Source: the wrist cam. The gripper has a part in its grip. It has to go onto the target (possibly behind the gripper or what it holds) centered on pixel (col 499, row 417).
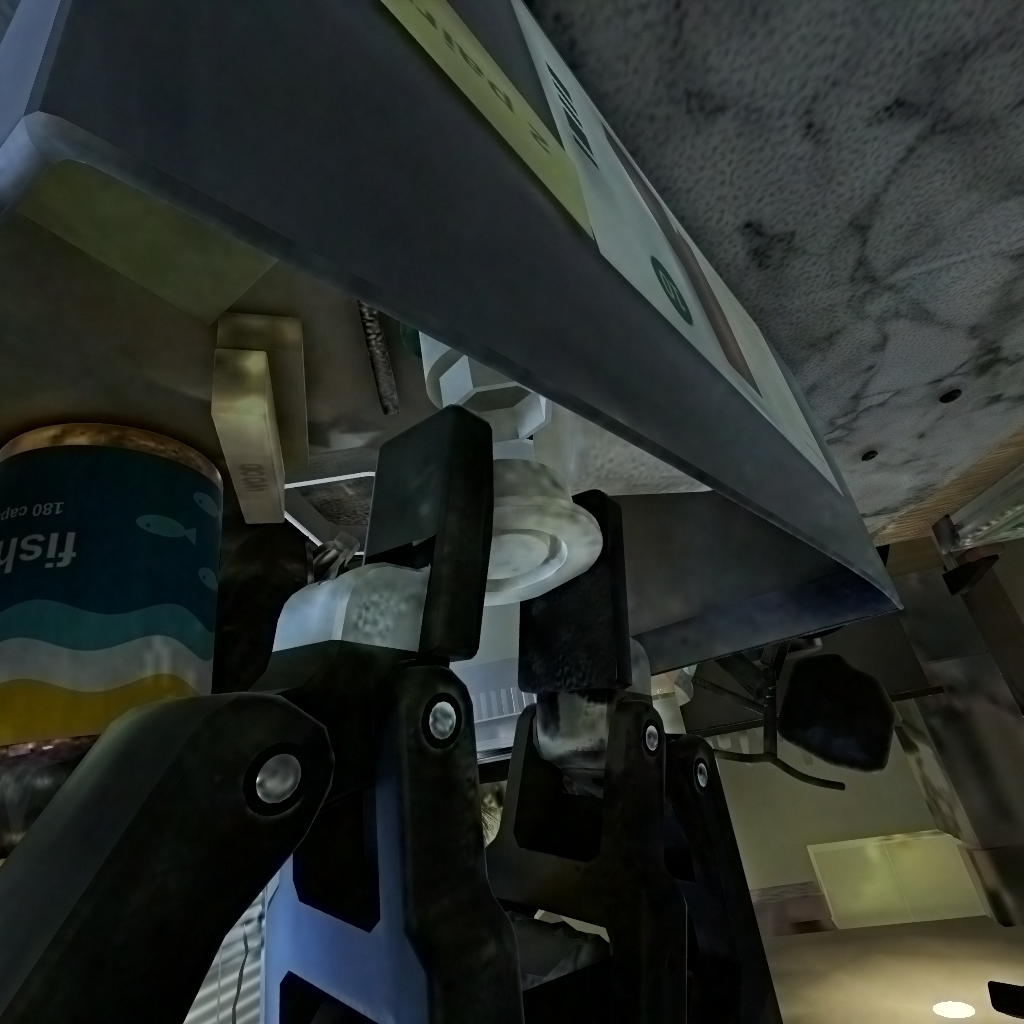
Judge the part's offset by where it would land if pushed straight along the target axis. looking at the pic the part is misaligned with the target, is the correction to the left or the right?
to the right

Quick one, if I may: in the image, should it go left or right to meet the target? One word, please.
right

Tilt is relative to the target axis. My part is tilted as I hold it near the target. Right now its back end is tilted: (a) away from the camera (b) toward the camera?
b

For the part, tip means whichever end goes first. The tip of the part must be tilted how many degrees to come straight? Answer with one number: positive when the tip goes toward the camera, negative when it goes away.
+9°

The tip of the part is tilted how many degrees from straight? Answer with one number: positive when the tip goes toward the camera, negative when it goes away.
-9°

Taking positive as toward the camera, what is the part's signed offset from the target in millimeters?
+0.8 mm
